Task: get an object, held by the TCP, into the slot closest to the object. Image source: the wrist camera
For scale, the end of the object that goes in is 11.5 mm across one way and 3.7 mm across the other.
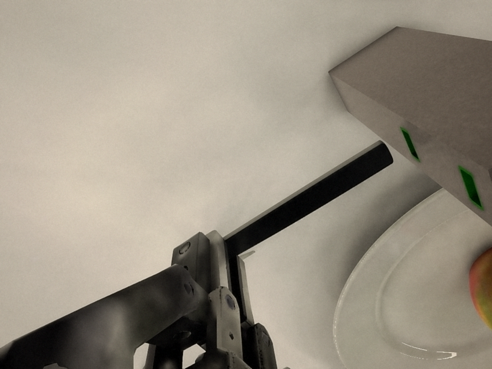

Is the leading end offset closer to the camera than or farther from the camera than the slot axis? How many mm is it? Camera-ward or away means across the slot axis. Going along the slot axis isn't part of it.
Farther, 4.8 mm

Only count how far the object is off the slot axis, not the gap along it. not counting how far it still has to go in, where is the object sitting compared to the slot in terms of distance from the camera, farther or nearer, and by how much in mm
farther, 4.8 mm

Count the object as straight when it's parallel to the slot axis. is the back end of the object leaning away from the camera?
yes

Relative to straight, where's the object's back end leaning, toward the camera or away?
It's leaning away from the camera.

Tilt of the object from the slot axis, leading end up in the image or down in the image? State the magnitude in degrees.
0°

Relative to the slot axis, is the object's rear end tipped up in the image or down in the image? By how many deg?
0°

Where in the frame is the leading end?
x=388, y=150

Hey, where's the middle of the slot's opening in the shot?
x=410, y=144

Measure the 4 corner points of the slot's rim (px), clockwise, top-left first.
x=401, y=129, x=408, y=133, x=419, y=159, x=411, y=154

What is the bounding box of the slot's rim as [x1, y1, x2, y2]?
[401, 129, 419, 159]

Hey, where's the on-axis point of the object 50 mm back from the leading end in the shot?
x=280, y=214

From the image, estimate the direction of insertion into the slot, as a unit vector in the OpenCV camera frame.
[0.84, -0.52, -0.18]

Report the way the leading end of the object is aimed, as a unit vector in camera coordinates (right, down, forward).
[0.83, -0.52, -0.21]

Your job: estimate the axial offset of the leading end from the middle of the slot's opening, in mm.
6.7 mm

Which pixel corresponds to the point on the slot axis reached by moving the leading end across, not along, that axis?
x=393, y=154

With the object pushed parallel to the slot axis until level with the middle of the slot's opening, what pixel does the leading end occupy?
x=403, y=141
